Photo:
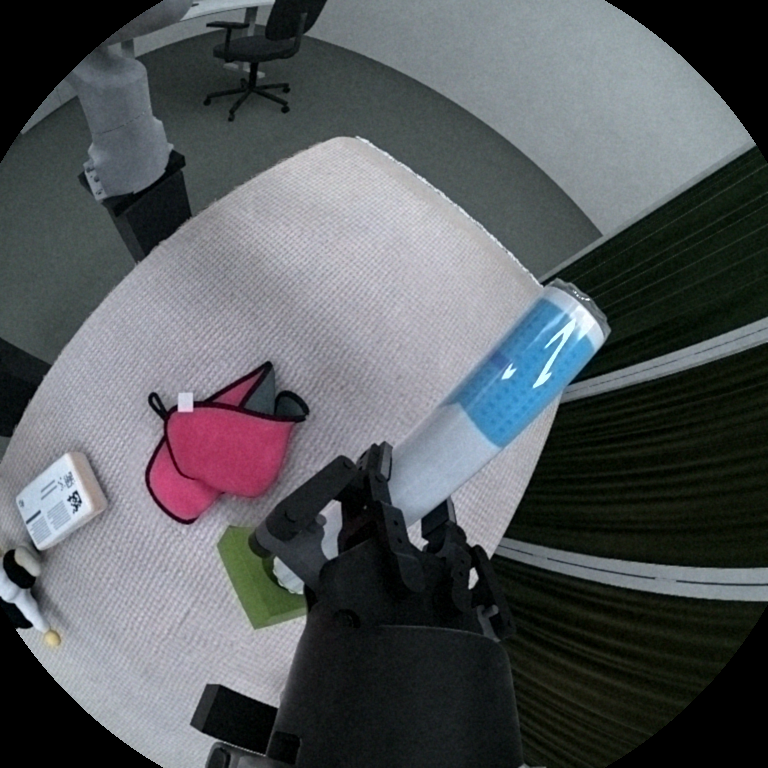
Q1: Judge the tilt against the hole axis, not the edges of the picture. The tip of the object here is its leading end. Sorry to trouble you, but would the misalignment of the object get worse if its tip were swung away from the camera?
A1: Yes
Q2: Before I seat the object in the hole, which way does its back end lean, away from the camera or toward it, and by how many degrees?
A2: Toward the camera, by 9 degrees.
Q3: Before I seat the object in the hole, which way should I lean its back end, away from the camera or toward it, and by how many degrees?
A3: Away from the camera, by 9 degrees.
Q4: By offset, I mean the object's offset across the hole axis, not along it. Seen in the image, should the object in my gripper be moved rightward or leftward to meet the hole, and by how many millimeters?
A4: Leftward, 7.9 mm
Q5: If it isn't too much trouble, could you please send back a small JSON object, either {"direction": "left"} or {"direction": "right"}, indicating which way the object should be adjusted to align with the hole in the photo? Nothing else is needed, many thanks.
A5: {"direction": "left"}
